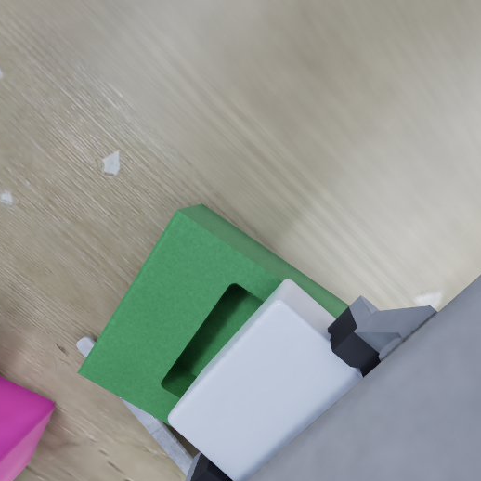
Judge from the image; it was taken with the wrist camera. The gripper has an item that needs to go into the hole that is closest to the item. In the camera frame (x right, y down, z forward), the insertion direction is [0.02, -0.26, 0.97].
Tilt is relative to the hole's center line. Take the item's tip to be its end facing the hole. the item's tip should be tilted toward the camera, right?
yes

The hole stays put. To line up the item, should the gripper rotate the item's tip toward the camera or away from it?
Rotate the tip 5° toward the camera.

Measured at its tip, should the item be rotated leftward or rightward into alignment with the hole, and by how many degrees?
Leftward, 8°

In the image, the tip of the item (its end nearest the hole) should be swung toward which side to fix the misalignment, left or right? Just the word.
left

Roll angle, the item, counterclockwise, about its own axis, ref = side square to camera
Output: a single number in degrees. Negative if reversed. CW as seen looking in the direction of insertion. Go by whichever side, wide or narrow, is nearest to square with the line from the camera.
-34

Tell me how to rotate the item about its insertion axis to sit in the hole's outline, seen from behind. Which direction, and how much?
Counterclockwise, 5 degrees

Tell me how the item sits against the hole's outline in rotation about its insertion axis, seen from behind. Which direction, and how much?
Clockwise, 5 degrees
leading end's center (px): (294, 374)
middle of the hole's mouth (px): (252, 372)
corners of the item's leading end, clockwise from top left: (287, 276), (400, 375), (300, 462), (199, 373)
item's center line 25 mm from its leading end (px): (288, 416)
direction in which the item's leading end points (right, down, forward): [0.16, -0.17, 0.97]
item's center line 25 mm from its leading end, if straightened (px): (299, 422)
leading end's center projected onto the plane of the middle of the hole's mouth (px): (293, 365)
